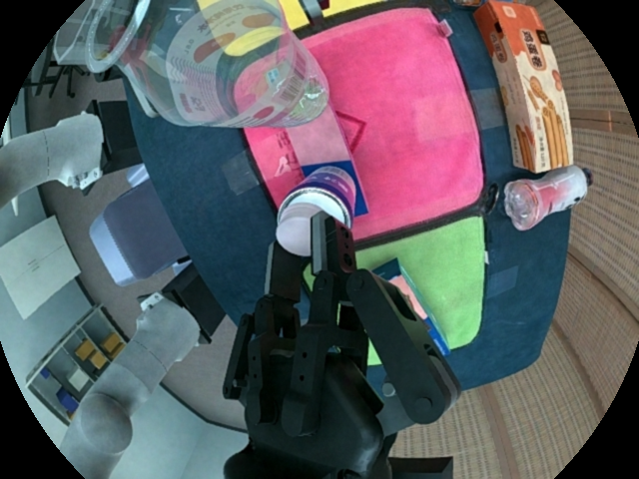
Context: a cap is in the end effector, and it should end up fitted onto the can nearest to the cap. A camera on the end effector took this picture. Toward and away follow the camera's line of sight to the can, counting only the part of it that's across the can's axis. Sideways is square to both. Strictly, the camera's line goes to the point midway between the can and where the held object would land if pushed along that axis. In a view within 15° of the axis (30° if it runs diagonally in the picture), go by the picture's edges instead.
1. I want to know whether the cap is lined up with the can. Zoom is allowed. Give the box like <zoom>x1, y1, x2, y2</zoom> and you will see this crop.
<zoom>230, 150, 370, 290</zoom>
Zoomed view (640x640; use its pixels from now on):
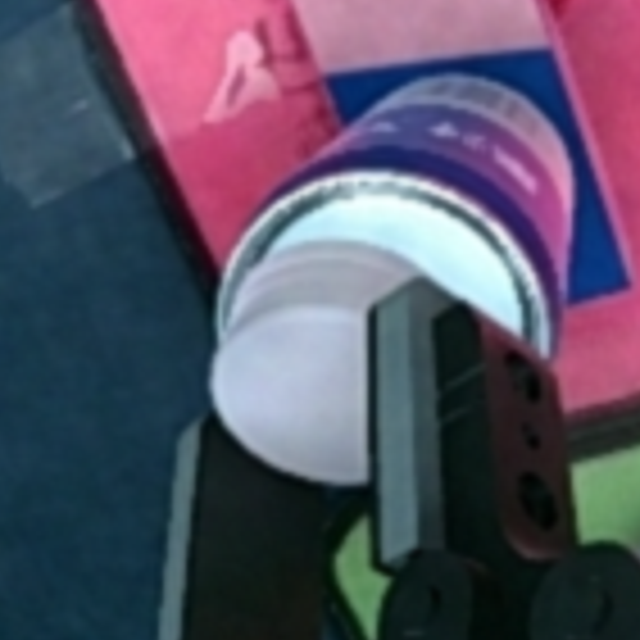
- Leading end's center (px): (346, 332)
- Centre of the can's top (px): (381, 334)
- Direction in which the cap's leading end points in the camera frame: [0.11, -0.70, 0.70]
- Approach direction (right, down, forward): [0.16, -0.43, 0.89]
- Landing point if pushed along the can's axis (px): (362, 305)
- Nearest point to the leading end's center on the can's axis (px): (366, 362)
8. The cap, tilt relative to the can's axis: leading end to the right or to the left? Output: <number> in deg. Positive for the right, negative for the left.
-11
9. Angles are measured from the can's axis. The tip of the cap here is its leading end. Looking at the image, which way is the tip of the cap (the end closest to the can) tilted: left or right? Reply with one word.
left
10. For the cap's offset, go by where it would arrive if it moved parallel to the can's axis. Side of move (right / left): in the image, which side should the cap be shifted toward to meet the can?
Right
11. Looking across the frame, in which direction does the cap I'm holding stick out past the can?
To the left.
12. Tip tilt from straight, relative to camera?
16° toward the camera.
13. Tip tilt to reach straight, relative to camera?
16° away from the camera.
